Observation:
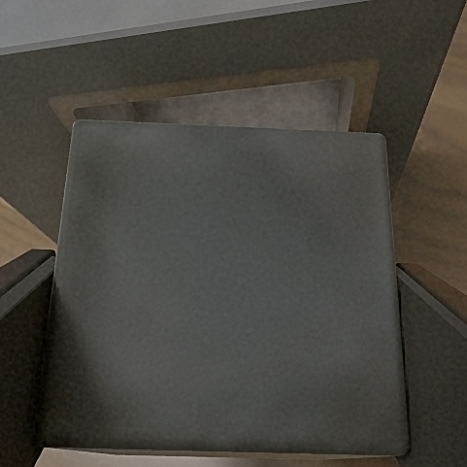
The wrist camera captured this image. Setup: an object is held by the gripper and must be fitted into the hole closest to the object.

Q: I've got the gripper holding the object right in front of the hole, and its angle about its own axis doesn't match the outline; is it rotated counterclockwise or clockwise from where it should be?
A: It's rotated 12° clockwise from where it should be.

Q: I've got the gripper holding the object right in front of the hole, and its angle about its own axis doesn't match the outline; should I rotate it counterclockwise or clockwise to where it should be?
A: Rotate it 12° counterclockwise.

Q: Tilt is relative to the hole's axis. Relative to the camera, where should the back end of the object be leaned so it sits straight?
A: Away from the camera

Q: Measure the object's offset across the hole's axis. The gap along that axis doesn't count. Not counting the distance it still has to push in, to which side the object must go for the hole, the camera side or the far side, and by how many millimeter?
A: To the far side, 7 mm.

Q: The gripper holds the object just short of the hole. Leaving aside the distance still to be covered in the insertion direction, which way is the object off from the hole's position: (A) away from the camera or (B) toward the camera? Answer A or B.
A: B
